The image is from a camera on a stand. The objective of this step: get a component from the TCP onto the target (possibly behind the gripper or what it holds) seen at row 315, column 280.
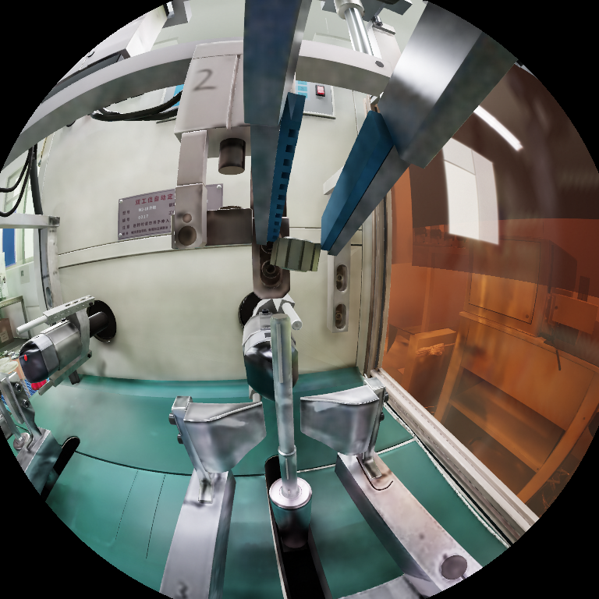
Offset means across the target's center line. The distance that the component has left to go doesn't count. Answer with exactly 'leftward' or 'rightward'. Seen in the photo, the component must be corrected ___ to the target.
leftward
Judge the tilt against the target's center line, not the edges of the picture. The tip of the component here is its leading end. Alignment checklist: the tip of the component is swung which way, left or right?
left
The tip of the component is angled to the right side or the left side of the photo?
It is angled to the left side.
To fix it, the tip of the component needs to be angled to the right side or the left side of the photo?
It needs to be angled to the right side.
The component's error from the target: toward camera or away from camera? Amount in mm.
Away from camera, 5.2 mm.
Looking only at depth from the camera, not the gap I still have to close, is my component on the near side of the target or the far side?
It's on the far side.
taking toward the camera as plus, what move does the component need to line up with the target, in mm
+5.2 mm
